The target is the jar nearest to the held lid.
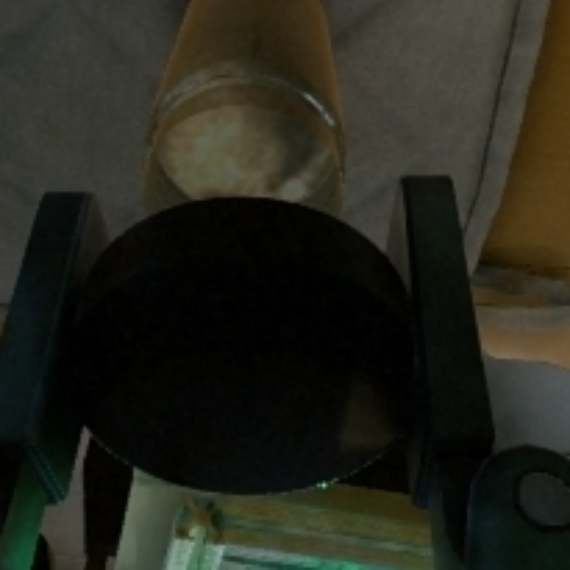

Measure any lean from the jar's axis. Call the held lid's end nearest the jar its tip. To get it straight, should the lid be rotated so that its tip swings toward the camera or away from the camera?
Away from the camera

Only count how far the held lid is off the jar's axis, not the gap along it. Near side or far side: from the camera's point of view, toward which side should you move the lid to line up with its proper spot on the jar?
Far side

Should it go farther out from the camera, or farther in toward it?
Farther out from the camera, 2.3 mm.

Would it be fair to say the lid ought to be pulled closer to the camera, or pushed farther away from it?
pushed

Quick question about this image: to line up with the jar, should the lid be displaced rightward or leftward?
It should be displaced leftward.
